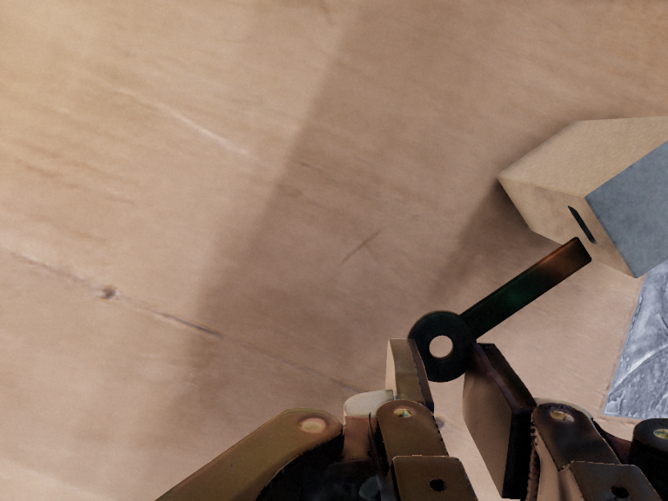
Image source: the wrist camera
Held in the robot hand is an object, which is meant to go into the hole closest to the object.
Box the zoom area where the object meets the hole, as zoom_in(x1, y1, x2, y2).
zoom_in(450, 150, 640, 340)
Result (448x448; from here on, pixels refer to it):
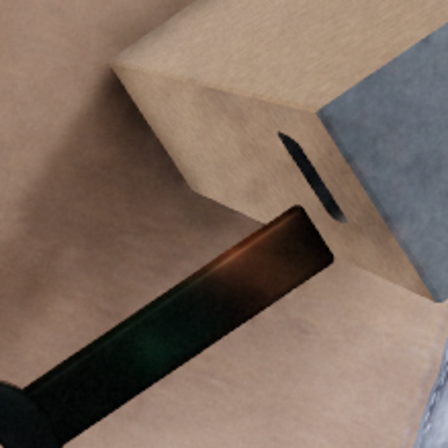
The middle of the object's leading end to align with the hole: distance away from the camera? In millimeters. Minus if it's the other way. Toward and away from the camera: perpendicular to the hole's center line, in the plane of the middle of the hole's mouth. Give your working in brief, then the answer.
Leading end at [319, 231], hole at [312, 178]
Gap along the axis ≈ 3.6 mm
Pushed straight in, it lands at [347, 212]
Its miss has a component of 6.5 px towards the camera
Scale that way ≈ 2.24 px/mm
Offset = 6.5 / 2.24 = 2.9 mm
So: 2.9
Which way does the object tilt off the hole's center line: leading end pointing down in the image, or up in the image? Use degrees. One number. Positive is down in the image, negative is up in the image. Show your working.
Leading end at [319, 231]
30 mm back along its center line: [92, 387]
If it were straight, that would be at [90, 384]
The difference has a component of 3.8 px down in the image
At about 9.15 px/mm, that's 3.8 / 9.15 = 0.4 mm
Its tail end leans asin(0.4 / 30) = 1° that way, so its leading end points up in the image
So: -1
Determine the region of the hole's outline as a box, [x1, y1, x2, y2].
[278, 131, 347, 223]
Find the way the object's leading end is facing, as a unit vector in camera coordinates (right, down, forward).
[0.80, -0.58, -0.11]
